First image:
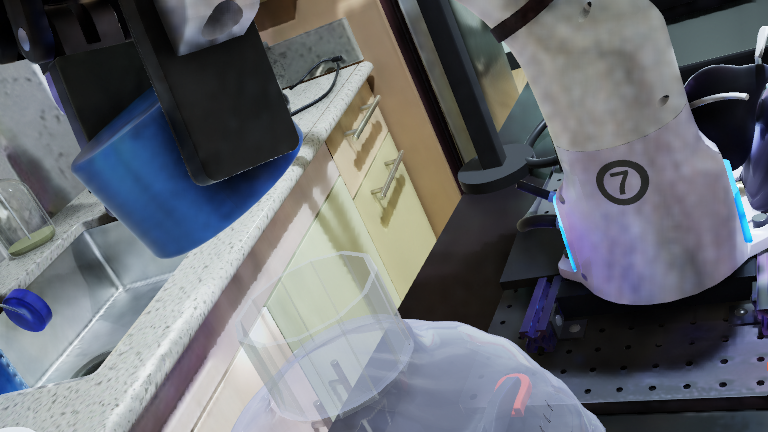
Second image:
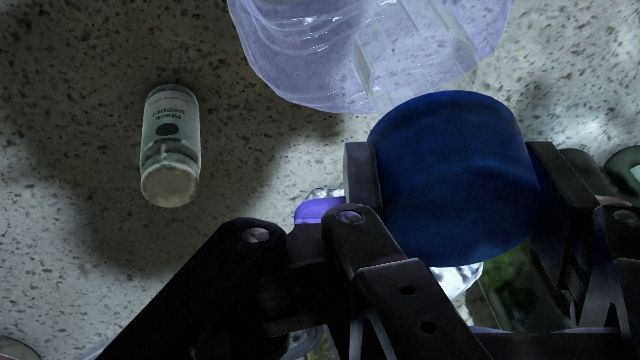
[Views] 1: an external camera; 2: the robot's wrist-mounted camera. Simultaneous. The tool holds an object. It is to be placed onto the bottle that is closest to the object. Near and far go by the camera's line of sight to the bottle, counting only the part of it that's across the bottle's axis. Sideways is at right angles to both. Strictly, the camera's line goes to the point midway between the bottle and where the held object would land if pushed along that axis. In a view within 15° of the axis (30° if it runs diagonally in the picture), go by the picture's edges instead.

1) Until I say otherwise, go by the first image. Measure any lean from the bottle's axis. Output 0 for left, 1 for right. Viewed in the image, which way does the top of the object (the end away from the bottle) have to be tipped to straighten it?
1
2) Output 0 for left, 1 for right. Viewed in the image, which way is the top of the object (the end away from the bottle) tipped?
0
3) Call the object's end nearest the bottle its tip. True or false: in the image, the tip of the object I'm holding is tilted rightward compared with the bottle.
True
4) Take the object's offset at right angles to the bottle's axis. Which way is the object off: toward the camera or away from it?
Away from the camera, 3.2 mm.
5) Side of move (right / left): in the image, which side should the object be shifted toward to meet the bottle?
Right
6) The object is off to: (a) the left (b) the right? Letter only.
a
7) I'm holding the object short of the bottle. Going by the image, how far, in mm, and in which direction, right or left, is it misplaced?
3.5 mm, left
